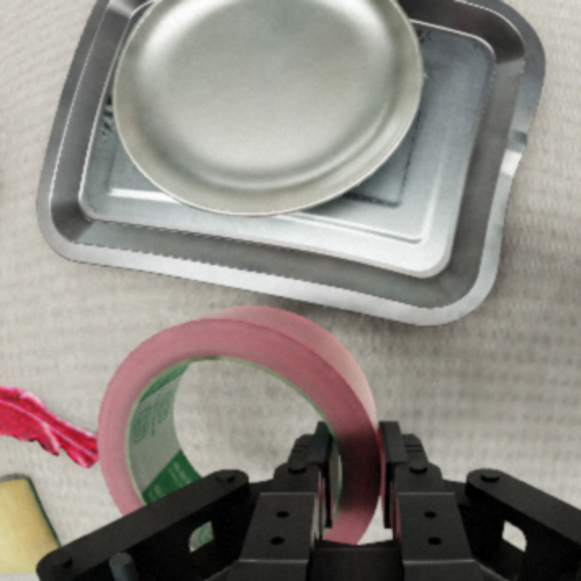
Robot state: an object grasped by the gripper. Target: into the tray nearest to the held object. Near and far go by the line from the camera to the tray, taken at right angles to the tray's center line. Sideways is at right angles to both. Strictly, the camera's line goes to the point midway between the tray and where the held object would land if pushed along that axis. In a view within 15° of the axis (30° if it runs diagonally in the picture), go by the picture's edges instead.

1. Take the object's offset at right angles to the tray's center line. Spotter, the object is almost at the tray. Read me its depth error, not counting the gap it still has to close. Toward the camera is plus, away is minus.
-6 mm

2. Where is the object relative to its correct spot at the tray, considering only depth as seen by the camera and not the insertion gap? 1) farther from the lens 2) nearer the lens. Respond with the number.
1

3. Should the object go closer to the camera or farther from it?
Closer

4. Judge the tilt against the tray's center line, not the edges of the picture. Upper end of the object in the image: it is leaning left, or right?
right

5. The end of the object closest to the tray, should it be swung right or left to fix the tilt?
It should be swung right.

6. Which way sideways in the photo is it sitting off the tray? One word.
right

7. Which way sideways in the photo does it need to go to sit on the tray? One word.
left

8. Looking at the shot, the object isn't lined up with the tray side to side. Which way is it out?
Right
